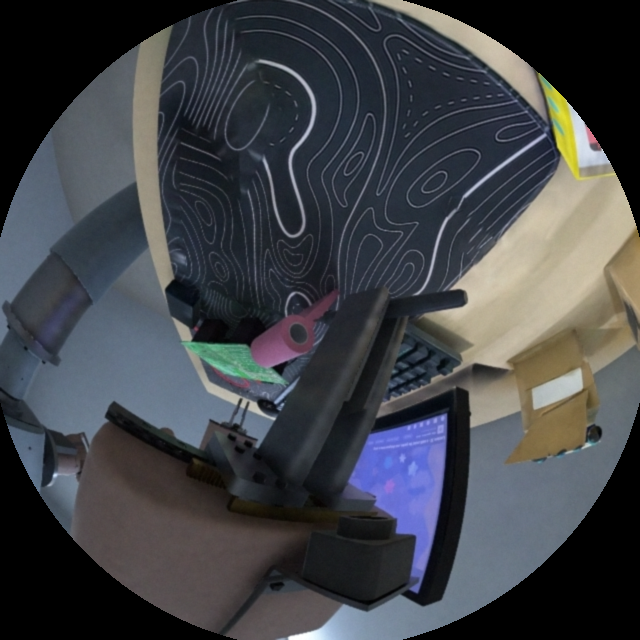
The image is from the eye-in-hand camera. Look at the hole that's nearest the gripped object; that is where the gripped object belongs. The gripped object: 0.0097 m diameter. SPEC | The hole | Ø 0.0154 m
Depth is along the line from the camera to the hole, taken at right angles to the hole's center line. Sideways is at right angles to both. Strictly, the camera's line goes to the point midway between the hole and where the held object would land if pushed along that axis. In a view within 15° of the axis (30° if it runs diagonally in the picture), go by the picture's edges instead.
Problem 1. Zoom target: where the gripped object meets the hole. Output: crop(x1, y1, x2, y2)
crop(260, 270, 360, 370)
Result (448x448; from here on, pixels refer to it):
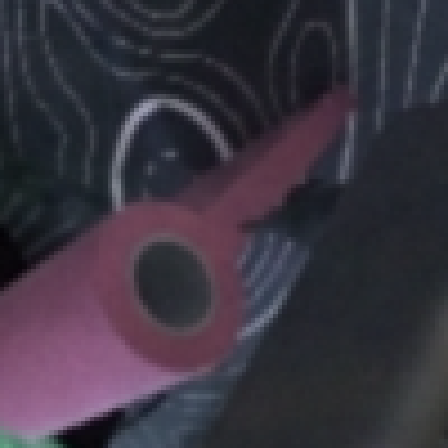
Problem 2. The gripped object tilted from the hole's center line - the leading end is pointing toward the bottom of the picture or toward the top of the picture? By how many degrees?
up, 12°
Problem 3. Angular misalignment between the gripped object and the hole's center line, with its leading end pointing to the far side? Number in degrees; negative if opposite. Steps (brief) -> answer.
Leading end at (237, 228)
20 mm back along its center line: (320, 215)
If it were straight, that would be at (326, 177)
The difference has a component of 19.4 px to the near side
At about 4.84 px/mm, that's 19.4 / 4.84 = 4.0 mm
Its back end leans asin(4.0 / 20) = 12° that way, so its leading end points to the far side
So: 12
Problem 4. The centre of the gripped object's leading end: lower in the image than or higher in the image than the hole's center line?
higher
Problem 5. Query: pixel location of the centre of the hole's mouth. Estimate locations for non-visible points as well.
(173, 284)
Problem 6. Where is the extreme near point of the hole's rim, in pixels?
(141, 302)
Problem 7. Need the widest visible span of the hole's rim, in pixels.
94 px
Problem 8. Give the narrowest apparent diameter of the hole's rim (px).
72 px
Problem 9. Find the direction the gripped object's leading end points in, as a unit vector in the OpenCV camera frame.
[-0.58, 0.09, 0.81]
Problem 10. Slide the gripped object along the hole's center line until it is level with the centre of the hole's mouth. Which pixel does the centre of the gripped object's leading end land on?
(160, 271)
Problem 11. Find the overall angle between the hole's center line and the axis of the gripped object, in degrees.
16°
